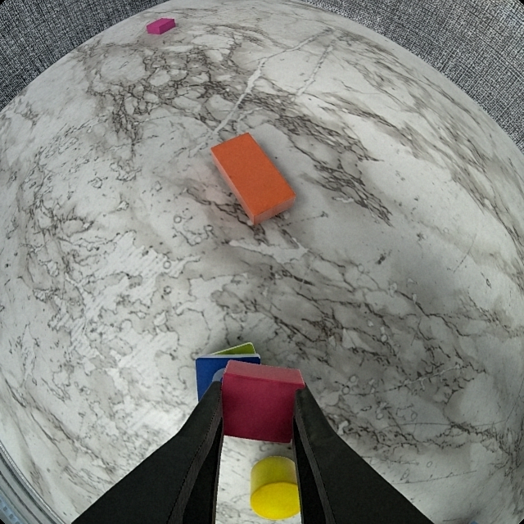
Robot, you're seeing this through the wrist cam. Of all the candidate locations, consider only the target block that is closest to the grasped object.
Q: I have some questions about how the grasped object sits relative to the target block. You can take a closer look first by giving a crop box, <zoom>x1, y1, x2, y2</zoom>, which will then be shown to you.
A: <zoom>140, 280, 370, 510</zoom>
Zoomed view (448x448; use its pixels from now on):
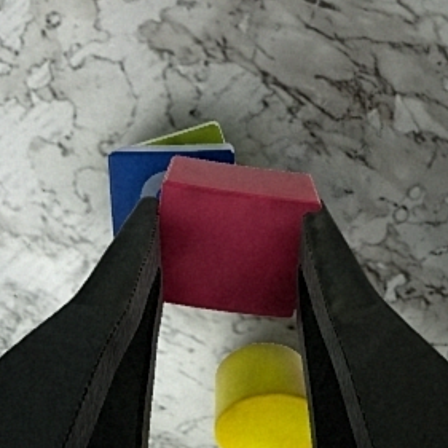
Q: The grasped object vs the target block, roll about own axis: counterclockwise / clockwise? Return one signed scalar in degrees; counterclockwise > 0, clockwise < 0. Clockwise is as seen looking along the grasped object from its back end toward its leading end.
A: -12
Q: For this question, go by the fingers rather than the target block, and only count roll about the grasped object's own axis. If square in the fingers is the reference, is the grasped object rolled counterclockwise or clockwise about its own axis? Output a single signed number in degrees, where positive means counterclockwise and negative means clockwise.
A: -10
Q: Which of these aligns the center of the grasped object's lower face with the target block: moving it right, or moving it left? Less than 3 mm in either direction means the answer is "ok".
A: left
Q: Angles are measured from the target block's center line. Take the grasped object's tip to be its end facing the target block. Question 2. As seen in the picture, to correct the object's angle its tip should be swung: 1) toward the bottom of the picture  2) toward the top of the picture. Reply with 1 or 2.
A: 1
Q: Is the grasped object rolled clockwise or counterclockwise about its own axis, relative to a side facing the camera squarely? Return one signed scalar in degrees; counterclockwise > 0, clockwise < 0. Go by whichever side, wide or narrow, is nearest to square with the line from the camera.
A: -7
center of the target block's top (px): (173, 212)
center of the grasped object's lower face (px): (232, 222)
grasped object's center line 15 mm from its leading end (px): (231, 257)
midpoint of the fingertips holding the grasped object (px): (229, 216)
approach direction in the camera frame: [-0.03, 0.25, 0.97]
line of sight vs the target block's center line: 15°
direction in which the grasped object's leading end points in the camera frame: [0.01, 0.02, 1.00]
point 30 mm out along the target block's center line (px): (157, 251)
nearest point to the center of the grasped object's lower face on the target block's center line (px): (171, 217)
